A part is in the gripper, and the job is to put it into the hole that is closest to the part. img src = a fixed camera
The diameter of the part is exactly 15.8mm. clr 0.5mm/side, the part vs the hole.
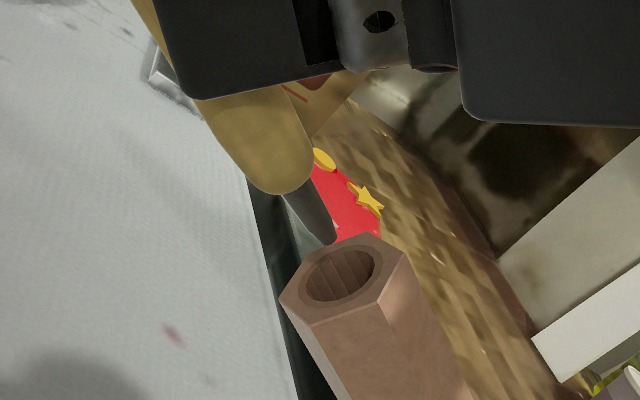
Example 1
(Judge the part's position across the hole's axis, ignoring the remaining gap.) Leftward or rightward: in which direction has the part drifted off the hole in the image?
Rightward
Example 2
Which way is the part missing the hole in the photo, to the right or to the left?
It's missing it to the right.
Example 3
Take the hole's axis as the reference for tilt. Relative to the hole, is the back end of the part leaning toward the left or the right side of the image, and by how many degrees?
Toward the left side, 4.1 degrees
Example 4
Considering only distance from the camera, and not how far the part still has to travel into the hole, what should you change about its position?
Move it farther from the camera
